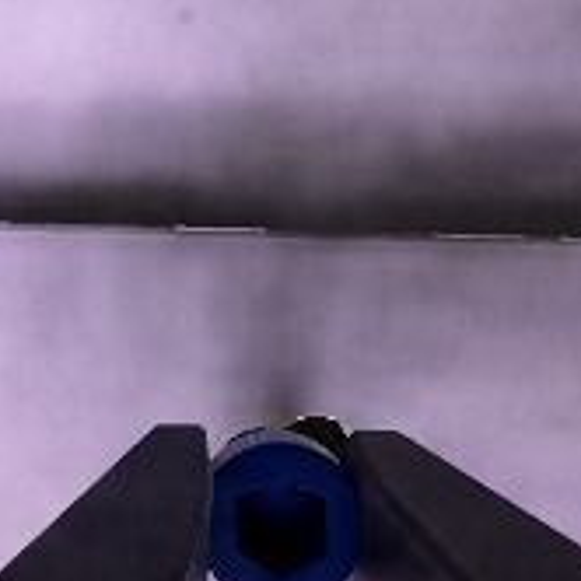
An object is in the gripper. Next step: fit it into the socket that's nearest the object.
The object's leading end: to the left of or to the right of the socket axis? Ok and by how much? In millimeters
6 mm left
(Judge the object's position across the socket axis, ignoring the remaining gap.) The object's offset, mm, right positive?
-6 mm
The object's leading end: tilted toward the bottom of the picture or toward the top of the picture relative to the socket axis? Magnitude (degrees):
3 degrees up
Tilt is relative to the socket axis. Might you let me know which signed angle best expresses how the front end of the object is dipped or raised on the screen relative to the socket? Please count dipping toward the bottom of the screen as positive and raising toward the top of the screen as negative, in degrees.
-3°
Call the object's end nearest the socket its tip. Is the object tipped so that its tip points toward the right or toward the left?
Its tip points toward the left.
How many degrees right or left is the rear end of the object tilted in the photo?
2° right.
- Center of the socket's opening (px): (315, 461)
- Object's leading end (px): (259, 470)
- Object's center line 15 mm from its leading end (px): (268, 496)
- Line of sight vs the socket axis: 6 degrees
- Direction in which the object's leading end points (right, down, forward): [0.02, -0.09, 1.00]
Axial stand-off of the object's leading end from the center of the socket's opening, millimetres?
Unclear when looking along the axis: probably 0 to 9 mm. A look from the side would help.
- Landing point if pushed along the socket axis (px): (258, 465)
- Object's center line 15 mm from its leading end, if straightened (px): (262, 486)
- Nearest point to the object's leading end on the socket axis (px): (319, 465)
